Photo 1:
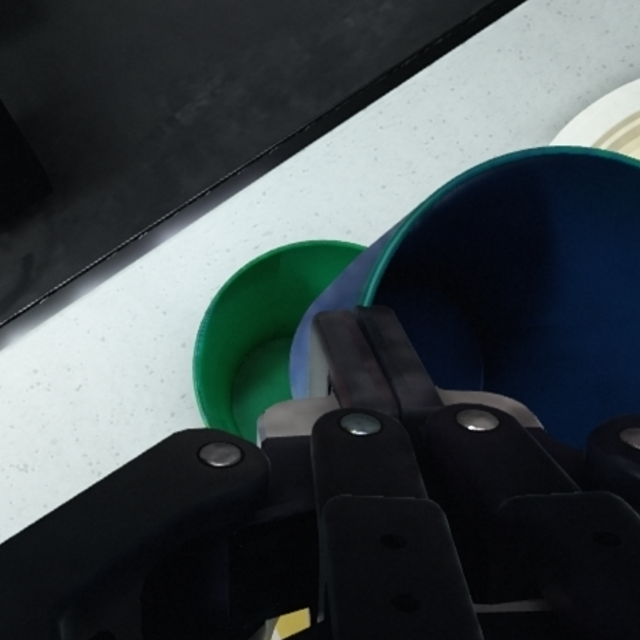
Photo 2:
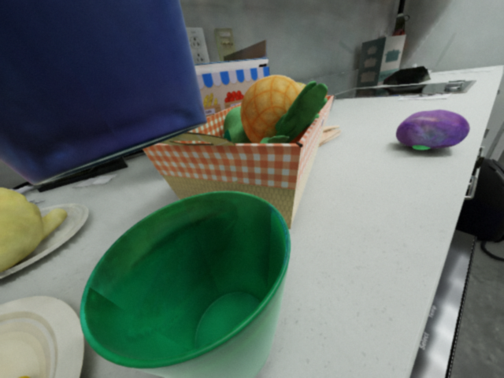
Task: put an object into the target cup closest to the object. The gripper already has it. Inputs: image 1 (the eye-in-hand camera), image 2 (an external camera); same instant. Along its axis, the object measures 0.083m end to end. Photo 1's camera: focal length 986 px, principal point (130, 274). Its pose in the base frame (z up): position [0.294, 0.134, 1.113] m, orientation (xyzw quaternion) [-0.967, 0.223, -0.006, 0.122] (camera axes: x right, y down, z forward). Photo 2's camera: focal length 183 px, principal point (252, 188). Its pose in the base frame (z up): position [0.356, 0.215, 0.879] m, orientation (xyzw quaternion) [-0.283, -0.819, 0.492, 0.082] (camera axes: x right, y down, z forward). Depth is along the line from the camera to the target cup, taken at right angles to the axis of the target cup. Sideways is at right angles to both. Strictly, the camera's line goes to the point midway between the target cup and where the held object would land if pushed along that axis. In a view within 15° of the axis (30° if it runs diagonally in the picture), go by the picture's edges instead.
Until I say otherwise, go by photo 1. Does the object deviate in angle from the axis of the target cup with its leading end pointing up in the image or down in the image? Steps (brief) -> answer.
Leading end at (387, 370)
50 mm back along its center line: (484, 373)
If it were straight, that would be at (439, 334)
The difference has a component of 38.3 px down in the image
At about 4.95 px/mm, that's 38.3 / 4.95 = 7.7 mm
Its rear end leans asin(7.7 / 50) = 9° that way, so its leading end points up in the image
=> up

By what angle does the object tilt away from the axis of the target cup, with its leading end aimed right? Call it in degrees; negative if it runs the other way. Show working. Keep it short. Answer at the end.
Leading end at (387, 370)
50 mm back along its center line: (484, 373)
If it were straight, that would be at (439, 334)
The difference has a component of 43.6 px right
At about 5.05 px/mm, that's 43.6 / 5.05 = 8.6 mm
Its rear end leans asin(8.6 / 50) = 10° that way, so its leading end points left
=> -10

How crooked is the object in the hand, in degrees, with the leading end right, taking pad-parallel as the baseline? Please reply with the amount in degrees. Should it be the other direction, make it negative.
-10

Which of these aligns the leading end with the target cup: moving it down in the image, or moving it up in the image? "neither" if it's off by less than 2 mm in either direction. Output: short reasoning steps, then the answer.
Leading end at (387, 370), target cup at (328, 369)
Gap along the axis ≈ 39.3 mm
Pushed straight in, it lands at (359, 390)
Its miss has a component of 21.0 px down in the image
Scale that way ≈ 3.44 px/mm
Offset = 21.0 / 3.44 = 6.1 mm
=> up

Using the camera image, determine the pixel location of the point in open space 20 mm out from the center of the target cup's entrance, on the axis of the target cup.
(339, 358)

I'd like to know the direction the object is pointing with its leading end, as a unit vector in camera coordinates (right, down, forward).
[-0.13, 0.08, 0.99]

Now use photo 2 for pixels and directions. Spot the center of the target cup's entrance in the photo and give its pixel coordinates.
(194, 240)

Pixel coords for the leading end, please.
(136, 149)

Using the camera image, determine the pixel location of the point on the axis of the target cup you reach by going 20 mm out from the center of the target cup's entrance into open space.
(177, 201)

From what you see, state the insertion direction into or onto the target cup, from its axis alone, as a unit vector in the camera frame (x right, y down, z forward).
[0.14, 0.85, 0.50]

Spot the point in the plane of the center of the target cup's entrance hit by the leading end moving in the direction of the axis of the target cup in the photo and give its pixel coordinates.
(177, 234)

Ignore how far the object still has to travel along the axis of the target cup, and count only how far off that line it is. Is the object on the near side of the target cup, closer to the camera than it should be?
No

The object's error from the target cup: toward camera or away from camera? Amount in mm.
Away from camera, 9.1 mm.
